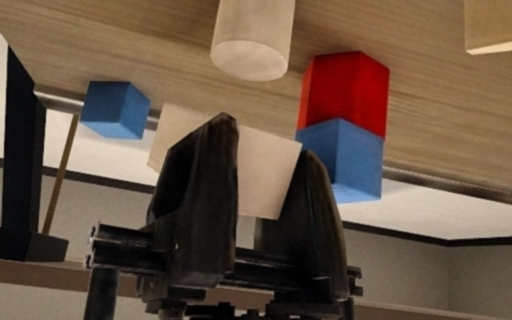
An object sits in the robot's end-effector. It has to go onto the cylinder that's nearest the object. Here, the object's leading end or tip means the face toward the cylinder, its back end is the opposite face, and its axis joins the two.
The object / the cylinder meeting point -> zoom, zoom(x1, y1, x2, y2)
zoom(130, 30, 370, 270)
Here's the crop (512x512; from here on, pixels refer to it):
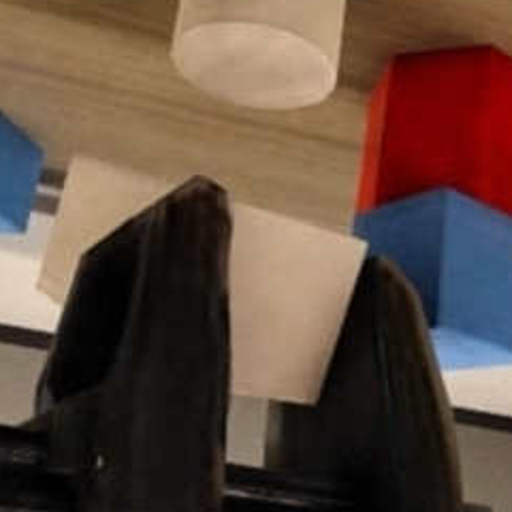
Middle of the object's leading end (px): (206, 192)
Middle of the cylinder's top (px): (253, 71)
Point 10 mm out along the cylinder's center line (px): (245, 122)
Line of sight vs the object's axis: 89°
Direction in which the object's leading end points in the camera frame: [0.30, -0.95, -0.06]
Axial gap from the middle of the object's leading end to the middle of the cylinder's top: 19 mm
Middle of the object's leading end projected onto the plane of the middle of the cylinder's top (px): (221, 99)
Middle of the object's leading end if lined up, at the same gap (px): (238, 171)
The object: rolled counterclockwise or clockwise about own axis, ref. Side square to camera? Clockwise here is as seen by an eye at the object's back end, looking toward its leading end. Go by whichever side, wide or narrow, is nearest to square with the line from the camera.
Clockwise
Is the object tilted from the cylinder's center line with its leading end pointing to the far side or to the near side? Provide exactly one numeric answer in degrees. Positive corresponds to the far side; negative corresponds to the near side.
-20
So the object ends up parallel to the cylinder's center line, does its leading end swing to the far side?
Yes
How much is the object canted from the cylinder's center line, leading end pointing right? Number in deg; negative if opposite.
8
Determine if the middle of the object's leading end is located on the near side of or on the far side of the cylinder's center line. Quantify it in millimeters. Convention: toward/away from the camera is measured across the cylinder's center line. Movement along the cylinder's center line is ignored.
13 mm to the far side
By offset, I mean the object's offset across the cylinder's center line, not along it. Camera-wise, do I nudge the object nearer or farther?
nearer
